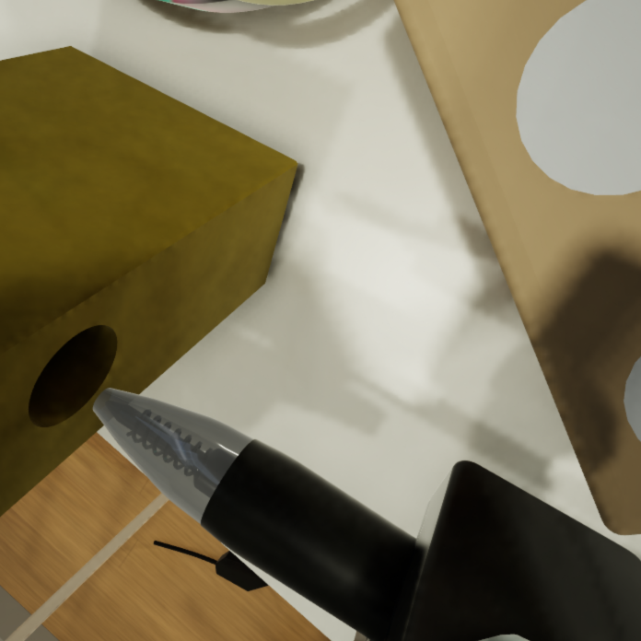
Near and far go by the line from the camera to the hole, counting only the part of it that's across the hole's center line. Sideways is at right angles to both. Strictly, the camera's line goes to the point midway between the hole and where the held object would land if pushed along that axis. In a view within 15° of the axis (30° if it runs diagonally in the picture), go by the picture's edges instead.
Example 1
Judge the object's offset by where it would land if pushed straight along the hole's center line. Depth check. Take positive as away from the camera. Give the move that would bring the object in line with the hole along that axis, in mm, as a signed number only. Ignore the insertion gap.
-2.1
